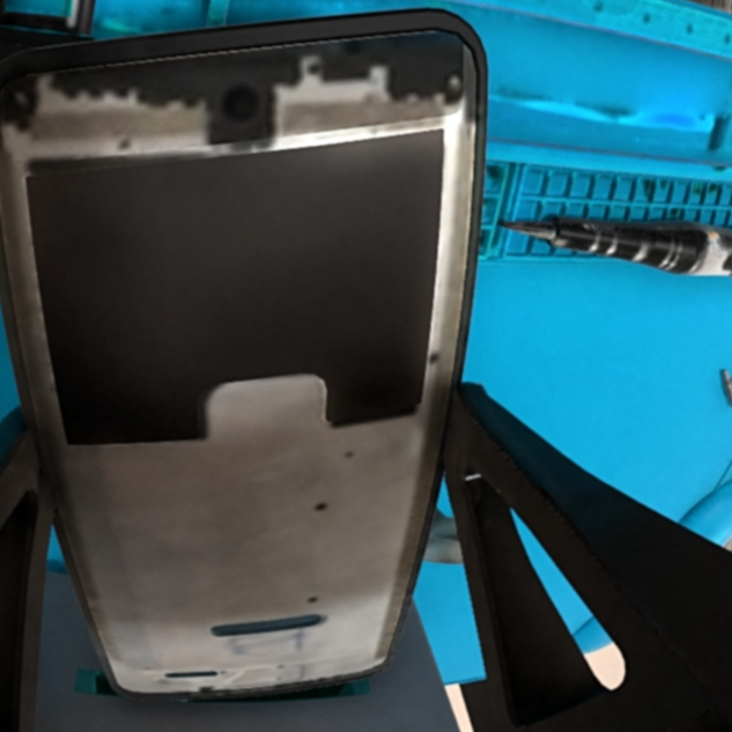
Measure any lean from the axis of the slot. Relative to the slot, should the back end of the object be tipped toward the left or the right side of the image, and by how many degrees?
Toward the right side, 9 degrees
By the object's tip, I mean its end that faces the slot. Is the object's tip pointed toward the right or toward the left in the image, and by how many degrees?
Toward the right, 9°
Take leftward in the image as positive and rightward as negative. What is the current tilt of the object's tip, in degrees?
-9°
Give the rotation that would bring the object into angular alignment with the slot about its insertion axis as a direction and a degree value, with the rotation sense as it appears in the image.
clockwise 2 deg
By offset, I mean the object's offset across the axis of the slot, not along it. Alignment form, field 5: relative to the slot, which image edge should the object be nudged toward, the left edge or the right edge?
Left edge
